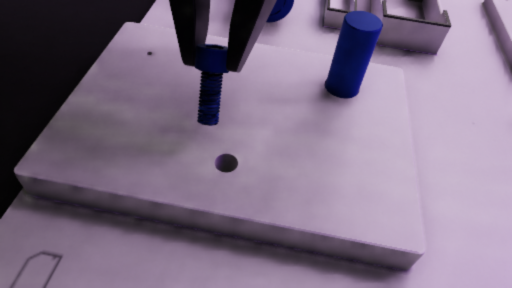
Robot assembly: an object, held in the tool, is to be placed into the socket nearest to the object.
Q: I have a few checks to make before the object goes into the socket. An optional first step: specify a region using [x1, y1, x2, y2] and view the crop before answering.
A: [120, 10, 330, 220]
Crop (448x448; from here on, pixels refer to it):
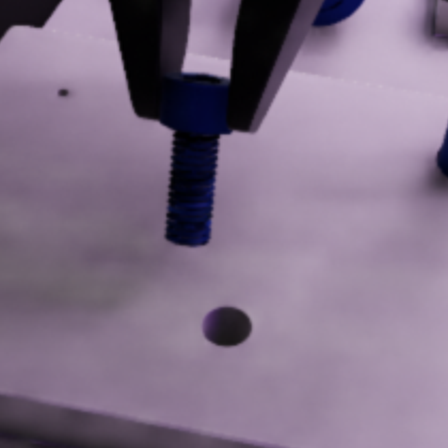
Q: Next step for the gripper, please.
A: Tilt the object's top 5 degrees to the left and 27 degrees toward the viewer, pivoting on its lower end. Move the object 7.0 mm to the right and 10.0 mm toward the viewer. Then guide it straight in.
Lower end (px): [187, 239]
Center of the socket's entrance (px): [226, 326]
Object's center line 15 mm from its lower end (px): [194, 157]
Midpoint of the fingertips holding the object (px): [205, 127]
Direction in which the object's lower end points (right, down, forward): [-0.13, 0.92, 0.37]
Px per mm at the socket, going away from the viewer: 4.3
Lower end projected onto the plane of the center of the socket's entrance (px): [188, 284]
